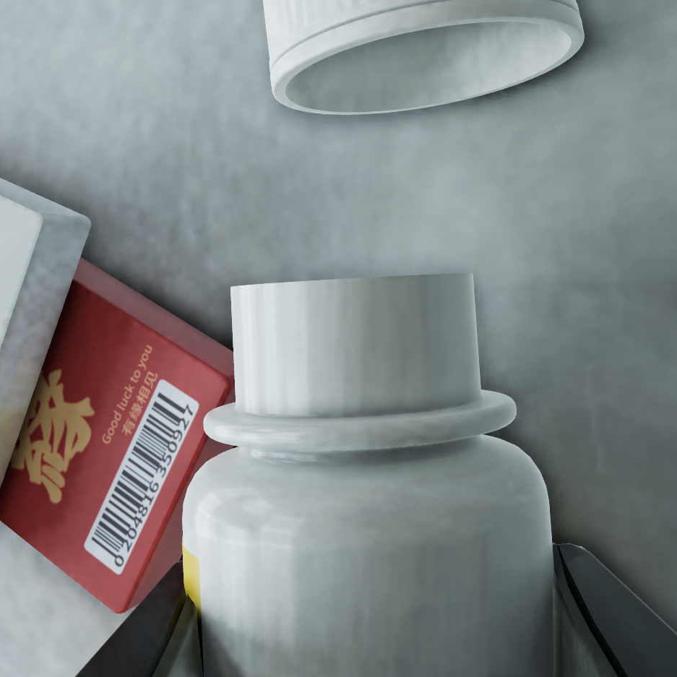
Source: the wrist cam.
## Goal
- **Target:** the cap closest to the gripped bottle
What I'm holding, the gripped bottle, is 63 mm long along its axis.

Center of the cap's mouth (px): (426, 73)
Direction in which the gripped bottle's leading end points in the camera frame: [-0.05, -0.99, 0.09]
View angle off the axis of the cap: 75 degrees

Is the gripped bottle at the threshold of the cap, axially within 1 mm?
No
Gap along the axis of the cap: 20.4 mm
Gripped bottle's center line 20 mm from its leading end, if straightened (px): (379, 478)
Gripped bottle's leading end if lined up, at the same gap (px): (456, 265)
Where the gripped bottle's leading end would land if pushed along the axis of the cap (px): (323, 89)

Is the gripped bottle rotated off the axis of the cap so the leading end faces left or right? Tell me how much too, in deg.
5 degrees right

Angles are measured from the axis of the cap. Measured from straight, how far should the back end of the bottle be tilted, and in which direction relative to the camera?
2°, toward the camera

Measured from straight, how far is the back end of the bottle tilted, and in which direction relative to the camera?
2°, away from the camera
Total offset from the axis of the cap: 10.9 mm
